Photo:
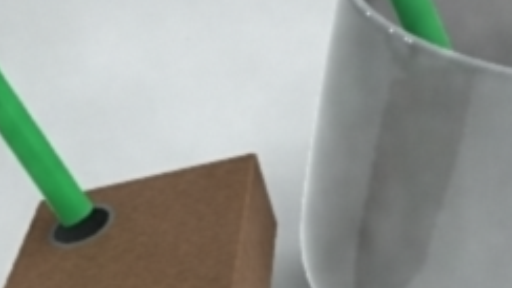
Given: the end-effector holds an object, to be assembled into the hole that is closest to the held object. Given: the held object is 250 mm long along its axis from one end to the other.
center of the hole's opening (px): (81,225)
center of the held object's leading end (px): (78,215)
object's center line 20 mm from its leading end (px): (28,143)
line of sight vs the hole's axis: 61 degrees
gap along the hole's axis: 2 mm
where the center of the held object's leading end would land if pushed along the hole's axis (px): (82,224)

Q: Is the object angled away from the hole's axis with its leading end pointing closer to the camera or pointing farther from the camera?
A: closer

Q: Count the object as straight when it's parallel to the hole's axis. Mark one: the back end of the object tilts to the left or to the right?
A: left

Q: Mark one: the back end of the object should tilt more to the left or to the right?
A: right
